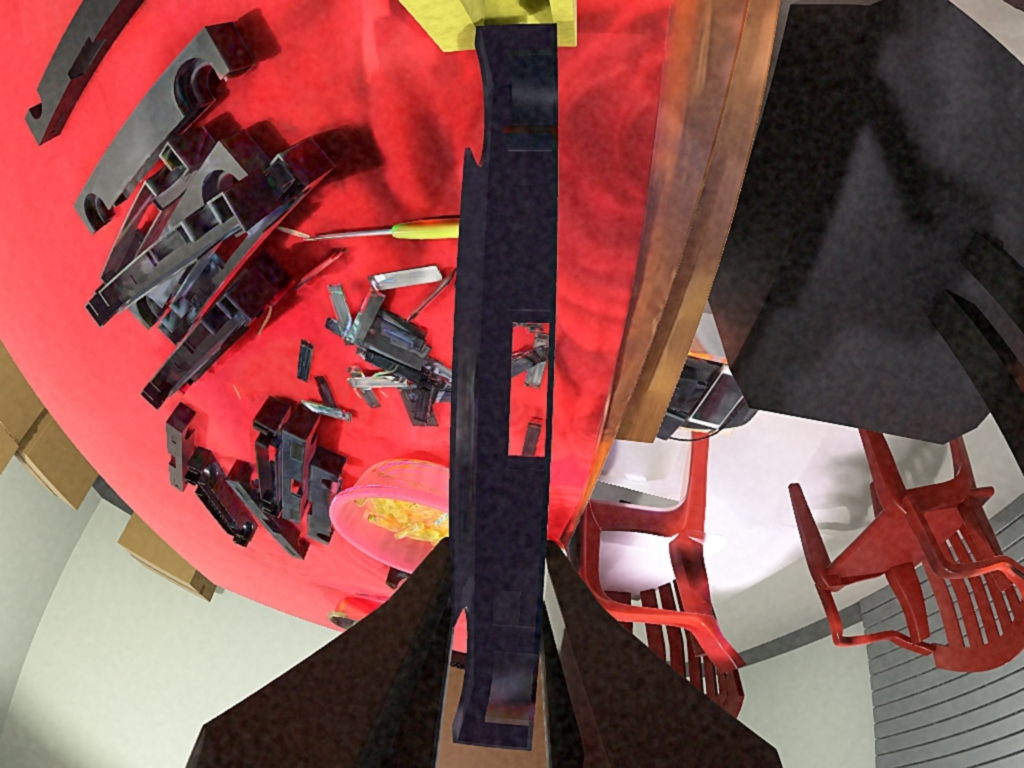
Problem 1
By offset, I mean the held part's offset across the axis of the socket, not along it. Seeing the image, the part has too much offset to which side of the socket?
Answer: The right
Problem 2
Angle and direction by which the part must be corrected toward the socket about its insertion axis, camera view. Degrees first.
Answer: 3° counterclockwise
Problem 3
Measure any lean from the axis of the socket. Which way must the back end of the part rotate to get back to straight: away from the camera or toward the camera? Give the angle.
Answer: Away from the camera, 18°
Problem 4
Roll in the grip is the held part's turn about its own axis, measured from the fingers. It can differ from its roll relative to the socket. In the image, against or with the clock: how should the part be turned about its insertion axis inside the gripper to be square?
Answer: with the clock
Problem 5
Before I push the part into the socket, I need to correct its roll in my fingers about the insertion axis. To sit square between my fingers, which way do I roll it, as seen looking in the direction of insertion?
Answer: Clockwise
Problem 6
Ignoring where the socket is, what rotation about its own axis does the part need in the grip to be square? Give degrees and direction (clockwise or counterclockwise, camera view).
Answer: 6° clockwise
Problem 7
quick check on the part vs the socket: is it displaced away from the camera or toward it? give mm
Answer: away from the camera, 8.3 mm
